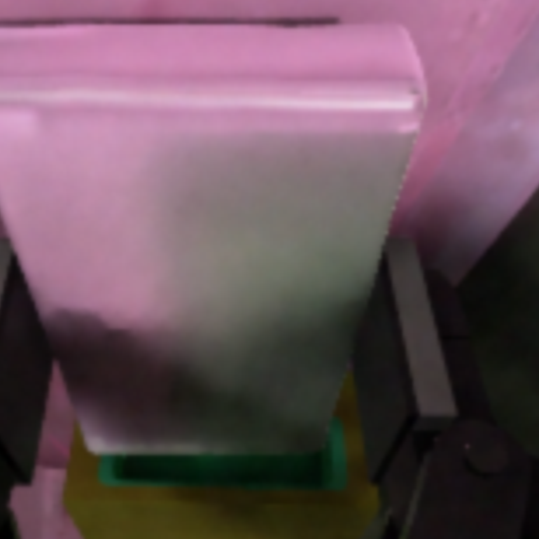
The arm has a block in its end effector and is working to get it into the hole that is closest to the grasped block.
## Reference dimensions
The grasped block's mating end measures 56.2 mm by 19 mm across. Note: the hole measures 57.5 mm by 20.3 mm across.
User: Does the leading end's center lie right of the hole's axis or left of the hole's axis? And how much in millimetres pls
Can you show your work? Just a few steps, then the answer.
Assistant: Leading end at (205, 424), hole at (223, 448)
Gap along the axis ≈ 12.9 mm
Pushed straight in, it lands at (206, 450)
Its miss has a component of 17.4 px left
Scale that way ≈ 3.77 px/mm
Offset = 17.4 / 3.77 = 4.6 mm
Answer: 4.6 mm left
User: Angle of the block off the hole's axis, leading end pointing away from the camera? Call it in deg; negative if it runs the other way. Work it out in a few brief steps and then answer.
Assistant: If it were straight, the block would be seen about 32° from end-on
It's seen about 35° from end-on
Its tail end leans 35 - 32 = 3° away from the camera, so its leading end points toward the camera
Answer: -3
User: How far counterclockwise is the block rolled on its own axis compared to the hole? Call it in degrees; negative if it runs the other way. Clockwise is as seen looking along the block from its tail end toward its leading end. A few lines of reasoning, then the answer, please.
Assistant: Across its leading end, its midline runs from (93, 424) to (318, 424)
Matched to the hole, that would run from (93, 422) to (318, 426)
So it's rolled about 1° counterclockwise
Answer: 1
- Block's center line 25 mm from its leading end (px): (203, 355)
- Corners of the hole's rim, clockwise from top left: (119, 414), (328, 419), (334, 485), (111, 480)
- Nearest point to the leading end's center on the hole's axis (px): (224, 423)
